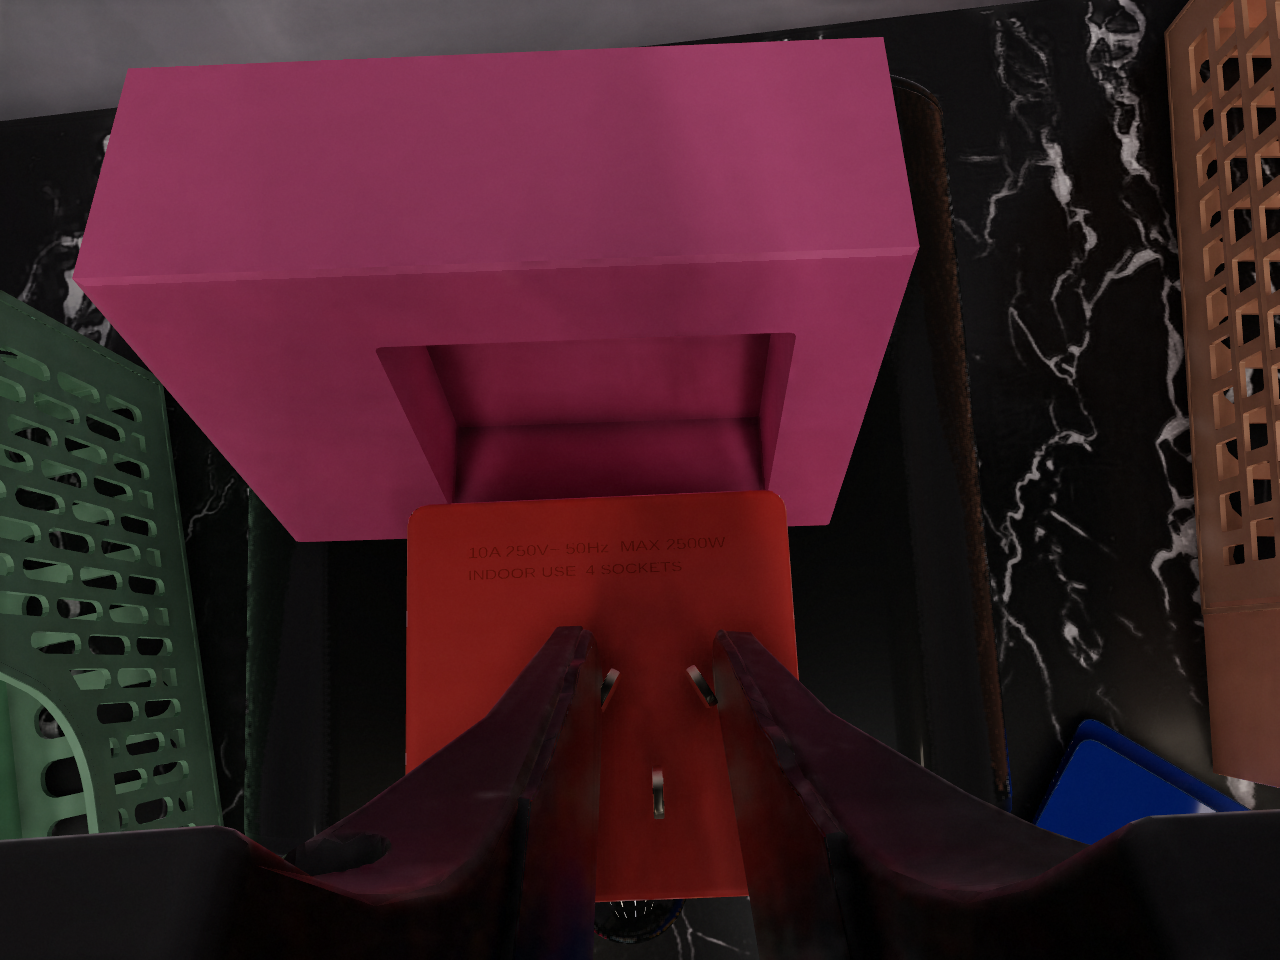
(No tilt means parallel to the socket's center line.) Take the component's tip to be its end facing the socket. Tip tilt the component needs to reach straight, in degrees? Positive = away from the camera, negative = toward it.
+13°
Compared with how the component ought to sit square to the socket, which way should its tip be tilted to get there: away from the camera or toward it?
Away from the camera
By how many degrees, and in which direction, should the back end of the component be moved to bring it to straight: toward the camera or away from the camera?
13°, toward the camera
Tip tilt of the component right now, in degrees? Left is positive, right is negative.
+2°
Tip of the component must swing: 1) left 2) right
2
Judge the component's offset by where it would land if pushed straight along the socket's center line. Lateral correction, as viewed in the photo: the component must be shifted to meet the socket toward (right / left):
Left
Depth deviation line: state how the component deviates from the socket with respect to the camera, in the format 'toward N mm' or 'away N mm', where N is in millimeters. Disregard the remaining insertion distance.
away 21.2 mm
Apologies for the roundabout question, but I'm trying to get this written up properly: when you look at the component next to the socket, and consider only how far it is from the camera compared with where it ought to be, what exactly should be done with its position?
Move it closer to the camera
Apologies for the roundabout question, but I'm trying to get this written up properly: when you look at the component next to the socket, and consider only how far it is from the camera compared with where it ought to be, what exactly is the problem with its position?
It's too far from the camera
